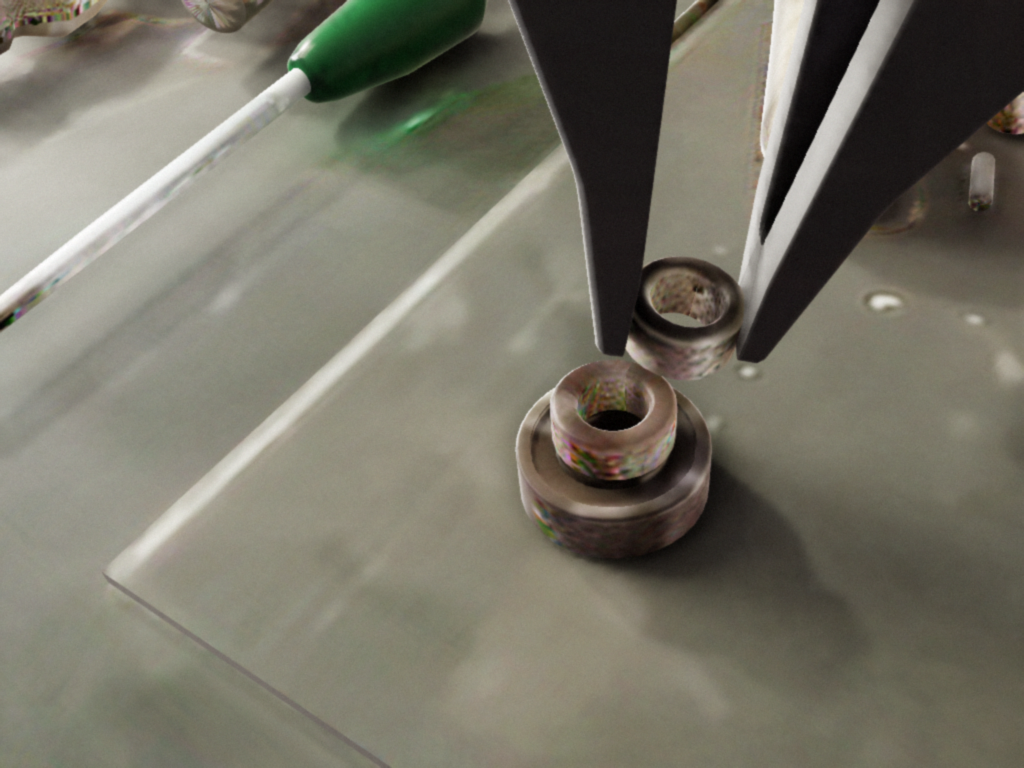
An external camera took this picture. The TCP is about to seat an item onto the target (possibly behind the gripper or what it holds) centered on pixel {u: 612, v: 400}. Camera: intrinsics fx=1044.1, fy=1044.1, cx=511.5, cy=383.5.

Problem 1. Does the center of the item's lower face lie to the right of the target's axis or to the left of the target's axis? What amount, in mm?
9.0 mm right
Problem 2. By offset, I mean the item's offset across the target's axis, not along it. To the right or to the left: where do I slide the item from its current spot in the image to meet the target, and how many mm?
To the left, 9.0 mm
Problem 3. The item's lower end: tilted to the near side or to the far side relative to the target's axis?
far side
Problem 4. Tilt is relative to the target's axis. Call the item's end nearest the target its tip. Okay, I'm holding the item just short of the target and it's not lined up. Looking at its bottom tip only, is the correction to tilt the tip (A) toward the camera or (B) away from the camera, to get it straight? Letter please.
A
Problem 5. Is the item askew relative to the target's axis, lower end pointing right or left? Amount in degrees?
8° left
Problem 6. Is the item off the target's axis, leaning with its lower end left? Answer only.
yes
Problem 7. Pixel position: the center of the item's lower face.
[676, 339]
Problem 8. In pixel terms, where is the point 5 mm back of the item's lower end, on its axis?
[683, 315]
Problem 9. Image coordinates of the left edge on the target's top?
[549, 399]
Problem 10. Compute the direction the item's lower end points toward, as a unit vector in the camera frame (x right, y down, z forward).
[-0.05, 0.62, 0.78]
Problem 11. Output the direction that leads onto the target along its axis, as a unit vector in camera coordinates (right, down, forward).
[0.08, 0.70, 0.71]
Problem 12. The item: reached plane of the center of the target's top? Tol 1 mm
no
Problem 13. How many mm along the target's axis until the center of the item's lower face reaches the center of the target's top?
12.7 mm
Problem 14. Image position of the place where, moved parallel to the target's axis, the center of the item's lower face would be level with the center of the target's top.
[674, 401]
